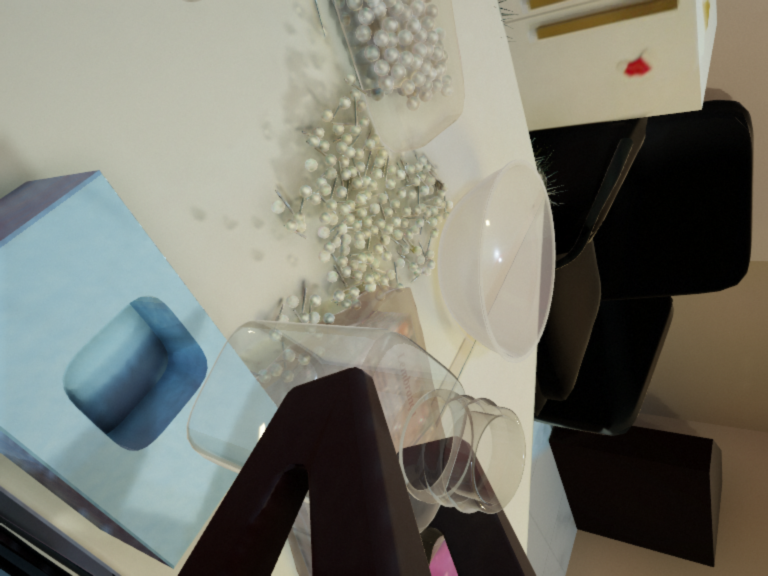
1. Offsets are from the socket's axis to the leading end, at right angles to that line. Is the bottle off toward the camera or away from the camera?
away from the camera

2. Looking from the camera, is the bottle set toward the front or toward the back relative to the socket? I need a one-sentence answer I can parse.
It is set toward the back.

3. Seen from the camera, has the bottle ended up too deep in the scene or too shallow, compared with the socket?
Too deep

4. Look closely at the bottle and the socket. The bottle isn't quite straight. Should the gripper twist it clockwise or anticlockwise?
clockwise

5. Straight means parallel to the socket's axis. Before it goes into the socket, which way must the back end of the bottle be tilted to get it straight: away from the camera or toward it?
The back end must be tilted 9° away from the camera.

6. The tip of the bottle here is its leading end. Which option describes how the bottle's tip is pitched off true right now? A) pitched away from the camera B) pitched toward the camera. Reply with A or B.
A
